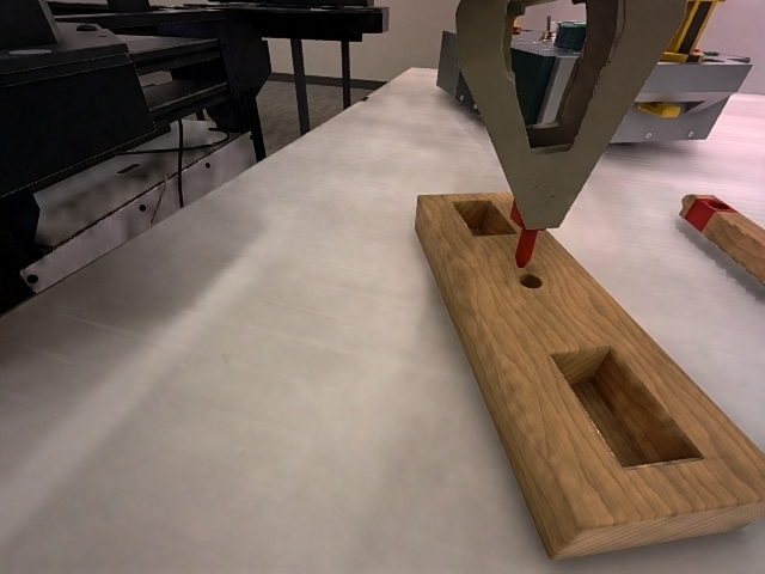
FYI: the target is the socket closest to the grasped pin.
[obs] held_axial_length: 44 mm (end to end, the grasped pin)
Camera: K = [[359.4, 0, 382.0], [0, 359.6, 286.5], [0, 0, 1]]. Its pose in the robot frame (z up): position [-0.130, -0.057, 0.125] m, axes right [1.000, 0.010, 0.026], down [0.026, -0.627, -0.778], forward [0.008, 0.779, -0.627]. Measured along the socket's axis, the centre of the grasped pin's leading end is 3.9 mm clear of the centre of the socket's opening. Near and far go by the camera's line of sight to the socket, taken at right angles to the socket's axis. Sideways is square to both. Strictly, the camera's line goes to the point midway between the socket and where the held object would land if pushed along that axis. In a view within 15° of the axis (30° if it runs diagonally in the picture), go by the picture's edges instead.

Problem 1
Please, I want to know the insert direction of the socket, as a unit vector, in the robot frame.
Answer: [0.00, 0.00, -1.00]
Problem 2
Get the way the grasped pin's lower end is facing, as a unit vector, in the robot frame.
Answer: [0.01, -0.09, -1.00]
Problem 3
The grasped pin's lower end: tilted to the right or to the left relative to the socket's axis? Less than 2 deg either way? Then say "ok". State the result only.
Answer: right
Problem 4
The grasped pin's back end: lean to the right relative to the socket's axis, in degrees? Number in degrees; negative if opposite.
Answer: -3
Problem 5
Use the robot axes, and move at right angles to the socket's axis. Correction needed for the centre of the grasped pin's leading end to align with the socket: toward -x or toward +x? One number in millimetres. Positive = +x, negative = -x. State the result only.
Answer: 3.7
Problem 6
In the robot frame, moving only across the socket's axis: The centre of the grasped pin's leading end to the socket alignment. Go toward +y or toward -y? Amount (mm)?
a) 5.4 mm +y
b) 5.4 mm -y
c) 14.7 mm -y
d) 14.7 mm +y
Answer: b
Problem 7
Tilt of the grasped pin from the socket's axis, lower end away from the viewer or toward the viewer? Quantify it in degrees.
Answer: toward, 4 deg
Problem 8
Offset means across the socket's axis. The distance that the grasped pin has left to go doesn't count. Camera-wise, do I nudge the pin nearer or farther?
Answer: nearer
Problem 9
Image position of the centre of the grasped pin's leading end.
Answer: (520, 266)
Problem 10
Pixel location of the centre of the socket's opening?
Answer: (529, 281)
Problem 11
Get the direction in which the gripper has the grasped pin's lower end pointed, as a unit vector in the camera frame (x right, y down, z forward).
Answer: [-0.01, 0.83, 0.55]
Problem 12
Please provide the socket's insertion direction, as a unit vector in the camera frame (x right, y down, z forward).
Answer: [-0.03, 0.78, 0.63]
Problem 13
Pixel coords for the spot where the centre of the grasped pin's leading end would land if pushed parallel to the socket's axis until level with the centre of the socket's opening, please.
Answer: (518, 273)
